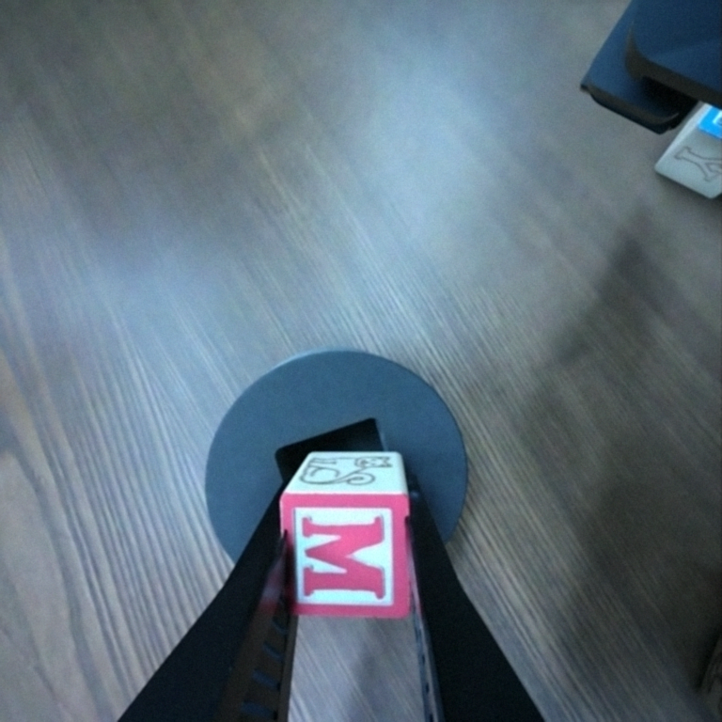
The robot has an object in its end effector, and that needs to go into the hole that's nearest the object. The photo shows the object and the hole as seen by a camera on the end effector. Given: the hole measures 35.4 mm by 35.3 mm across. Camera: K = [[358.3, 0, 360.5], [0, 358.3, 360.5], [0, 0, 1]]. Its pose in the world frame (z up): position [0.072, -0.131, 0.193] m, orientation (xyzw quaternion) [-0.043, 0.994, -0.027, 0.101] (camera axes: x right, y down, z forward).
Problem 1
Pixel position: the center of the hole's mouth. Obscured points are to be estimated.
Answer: (341, 482)
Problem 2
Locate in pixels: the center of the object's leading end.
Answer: (355, 498)
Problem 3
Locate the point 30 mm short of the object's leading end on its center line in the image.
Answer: (345, 554)
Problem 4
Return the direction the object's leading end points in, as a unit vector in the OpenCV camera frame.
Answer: [0.06, -0.05, 1.00]
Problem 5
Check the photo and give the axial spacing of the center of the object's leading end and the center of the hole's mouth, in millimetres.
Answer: 5 mm
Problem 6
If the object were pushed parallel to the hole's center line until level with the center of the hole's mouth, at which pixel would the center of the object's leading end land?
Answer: (353, 491)
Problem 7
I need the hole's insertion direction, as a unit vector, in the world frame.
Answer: [0.32, -0.11, -0.94]
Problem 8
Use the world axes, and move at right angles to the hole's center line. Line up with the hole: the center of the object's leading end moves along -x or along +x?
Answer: +x
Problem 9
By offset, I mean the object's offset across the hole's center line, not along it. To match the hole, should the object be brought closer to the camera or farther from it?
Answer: Closer
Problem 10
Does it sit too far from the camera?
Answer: Yes.
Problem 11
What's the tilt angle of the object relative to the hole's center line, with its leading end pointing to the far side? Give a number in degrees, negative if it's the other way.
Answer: 3
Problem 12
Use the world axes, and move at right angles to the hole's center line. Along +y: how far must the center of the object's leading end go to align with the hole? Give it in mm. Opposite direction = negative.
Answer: -3
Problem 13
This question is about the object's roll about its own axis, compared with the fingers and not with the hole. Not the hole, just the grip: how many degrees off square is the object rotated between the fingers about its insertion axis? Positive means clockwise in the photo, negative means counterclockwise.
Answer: 2°
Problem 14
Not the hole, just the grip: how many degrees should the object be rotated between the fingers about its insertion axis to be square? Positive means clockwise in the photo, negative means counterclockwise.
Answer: -2°
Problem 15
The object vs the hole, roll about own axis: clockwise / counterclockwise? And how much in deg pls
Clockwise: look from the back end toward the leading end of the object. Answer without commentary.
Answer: Clockwise, 16°
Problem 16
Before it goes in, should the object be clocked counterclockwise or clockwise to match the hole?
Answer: counterclockwise
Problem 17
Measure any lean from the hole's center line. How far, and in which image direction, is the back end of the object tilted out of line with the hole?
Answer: 10° to the left
